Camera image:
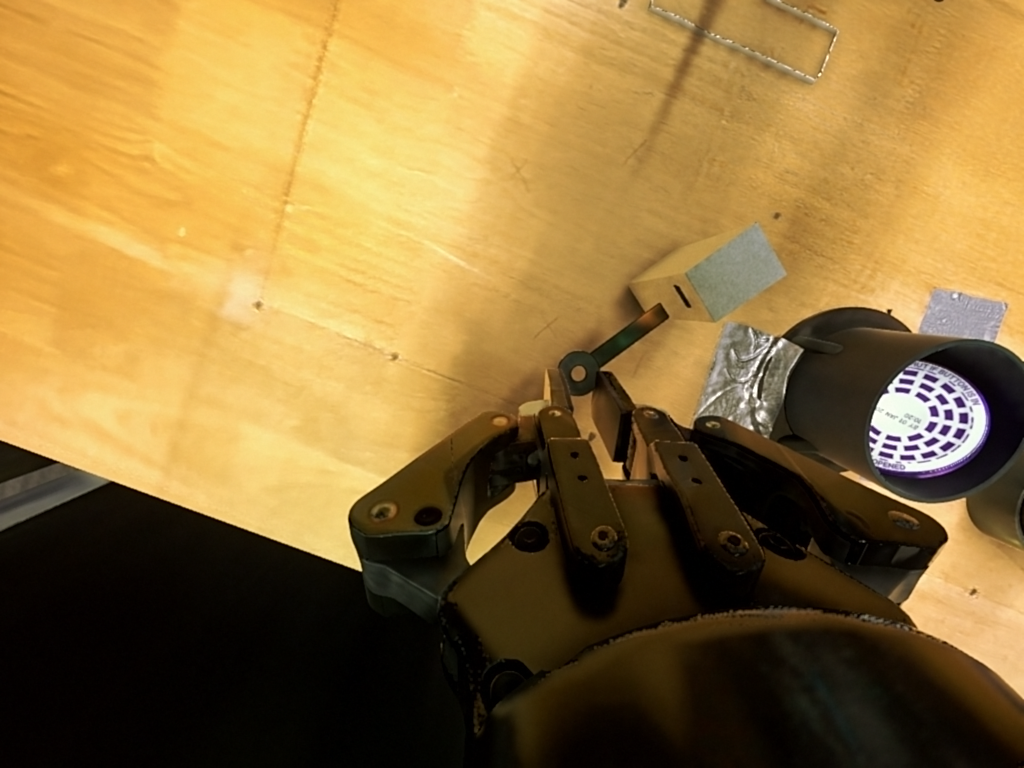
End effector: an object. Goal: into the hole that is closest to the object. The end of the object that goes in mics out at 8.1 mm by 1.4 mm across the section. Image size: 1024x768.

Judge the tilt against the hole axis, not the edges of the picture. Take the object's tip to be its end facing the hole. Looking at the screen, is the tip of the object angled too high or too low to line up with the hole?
Too high

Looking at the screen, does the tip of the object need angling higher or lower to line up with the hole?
Lower

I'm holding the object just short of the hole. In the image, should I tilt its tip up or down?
Down

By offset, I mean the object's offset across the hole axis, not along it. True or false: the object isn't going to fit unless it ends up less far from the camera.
False

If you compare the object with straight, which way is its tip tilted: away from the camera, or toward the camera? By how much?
Away from the camera, 2 degrees

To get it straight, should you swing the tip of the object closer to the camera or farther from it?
closer
